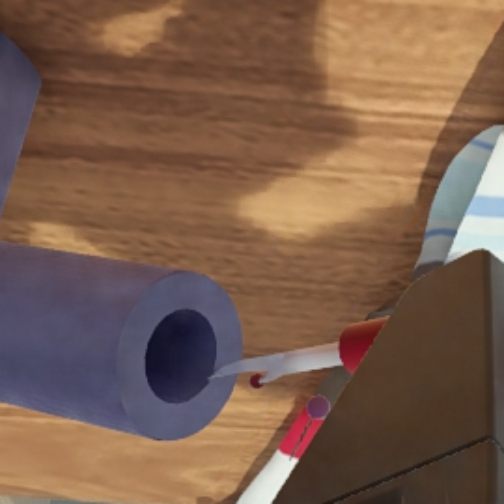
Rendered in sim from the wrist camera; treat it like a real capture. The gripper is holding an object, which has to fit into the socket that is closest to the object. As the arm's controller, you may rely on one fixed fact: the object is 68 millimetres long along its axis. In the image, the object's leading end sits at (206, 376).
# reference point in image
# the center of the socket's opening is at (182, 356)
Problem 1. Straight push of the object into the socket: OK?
Not yet. Tilt the object's rear end 13° down in the image and 13° away from the camera, pivoting on its leading end. Move the object 4.0 mm toward the camera. Then guide it straight in.
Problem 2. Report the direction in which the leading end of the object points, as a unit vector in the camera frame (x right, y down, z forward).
[-0.75, 0.12, 0.65]
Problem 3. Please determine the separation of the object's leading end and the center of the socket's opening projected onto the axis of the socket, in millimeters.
0.7
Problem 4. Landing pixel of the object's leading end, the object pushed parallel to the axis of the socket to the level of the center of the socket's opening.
(202, 375)
